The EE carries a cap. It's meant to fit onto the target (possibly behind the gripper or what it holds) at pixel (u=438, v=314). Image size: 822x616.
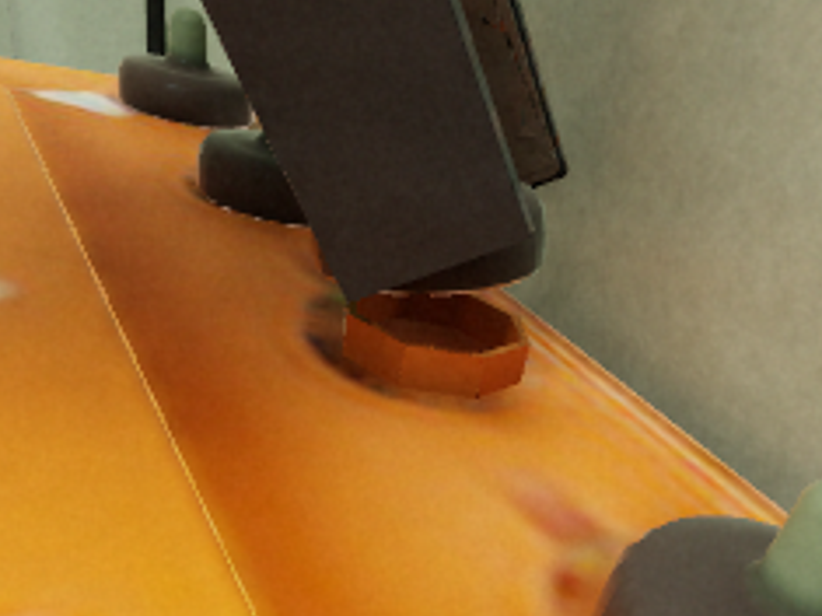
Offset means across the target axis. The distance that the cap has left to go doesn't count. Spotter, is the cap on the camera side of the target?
No
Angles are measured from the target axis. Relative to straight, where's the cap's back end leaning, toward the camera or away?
It's leaning away from the camera.
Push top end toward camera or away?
toward
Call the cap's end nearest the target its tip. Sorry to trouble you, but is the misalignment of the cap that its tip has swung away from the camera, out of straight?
No
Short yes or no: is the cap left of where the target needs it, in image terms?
Yes
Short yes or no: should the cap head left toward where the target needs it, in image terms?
No
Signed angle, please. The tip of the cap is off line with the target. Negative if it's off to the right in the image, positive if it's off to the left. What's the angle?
-13°
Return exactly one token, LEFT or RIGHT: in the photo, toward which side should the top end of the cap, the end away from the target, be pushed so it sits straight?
RIGHT
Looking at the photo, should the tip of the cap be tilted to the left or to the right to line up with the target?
To the left.
